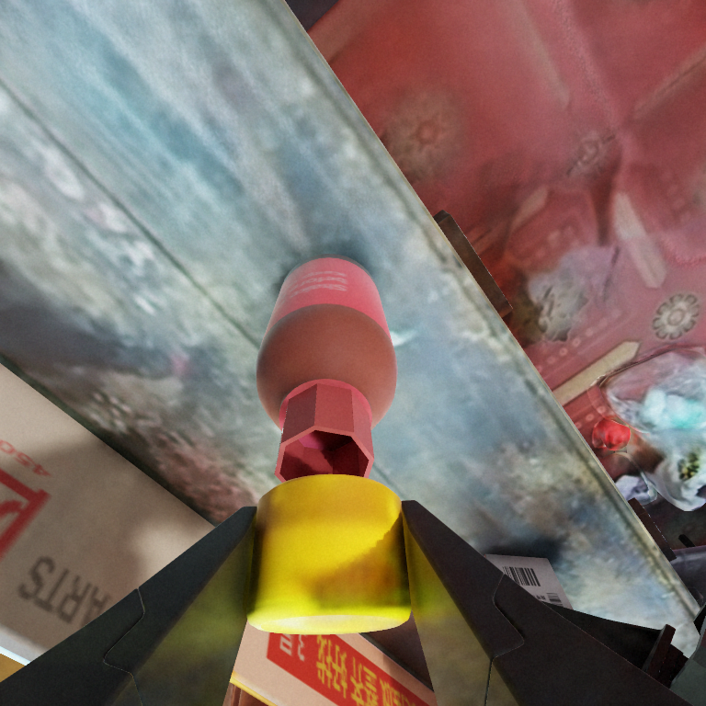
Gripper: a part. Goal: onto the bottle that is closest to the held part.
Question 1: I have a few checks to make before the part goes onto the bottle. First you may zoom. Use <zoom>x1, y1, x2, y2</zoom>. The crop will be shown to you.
<zoom>130, 320, 510, 700</zoom>
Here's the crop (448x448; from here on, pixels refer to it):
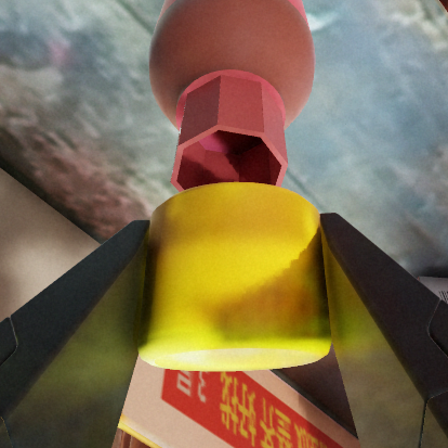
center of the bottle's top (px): (229, 173)
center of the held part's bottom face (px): (235, 211)
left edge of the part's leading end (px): (154, 211)
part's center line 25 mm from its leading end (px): (235, 351)
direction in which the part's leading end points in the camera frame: [-0.03, -0.79, 0.61]
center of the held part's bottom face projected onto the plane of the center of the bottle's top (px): (236, 154)
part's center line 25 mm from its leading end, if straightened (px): (234, 323)
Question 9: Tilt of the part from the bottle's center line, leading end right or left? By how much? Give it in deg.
left, 1 degree
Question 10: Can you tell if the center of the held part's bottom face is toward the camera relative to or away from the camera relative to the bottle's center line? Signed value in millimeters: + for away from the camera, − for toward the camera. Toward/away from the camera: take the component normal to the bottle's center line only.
-5.7
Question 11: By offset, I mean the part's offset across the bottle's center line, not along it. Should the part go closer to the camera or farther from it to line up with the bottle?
Farther
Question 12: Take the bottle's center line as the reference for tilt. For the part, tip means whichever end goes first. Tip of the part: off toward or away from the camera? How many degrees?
Toward, 26°
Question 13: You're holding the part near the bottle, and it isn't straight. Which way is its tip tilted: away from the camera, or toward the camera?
toward
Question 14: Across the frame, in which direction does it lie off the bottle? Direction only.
right
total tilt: 26 degrees
